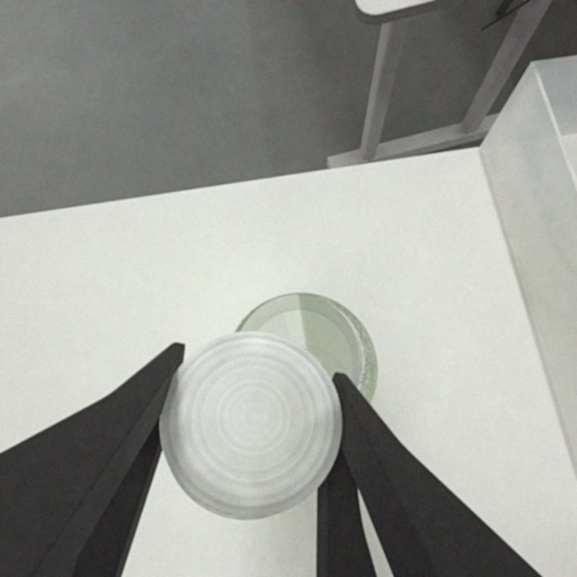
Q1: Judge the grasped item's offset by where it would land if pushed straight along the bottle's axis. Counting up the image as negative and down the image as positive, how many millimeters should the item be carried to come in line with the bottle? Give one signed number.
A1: -19.1 mm

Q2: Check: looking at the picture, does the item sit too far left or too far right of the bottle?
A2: Too far left

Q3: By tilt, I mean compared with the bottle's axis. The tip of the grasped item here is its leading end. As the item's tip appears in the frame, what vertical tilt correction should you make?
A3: Tip tilted up

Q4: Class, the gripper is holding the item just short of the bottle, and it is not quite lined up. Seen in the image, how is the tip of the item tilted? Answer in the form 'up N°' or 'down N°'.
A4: down 10.3°

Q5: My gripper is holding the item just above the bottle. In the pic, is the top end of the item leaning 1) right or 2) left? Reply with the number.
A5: 1
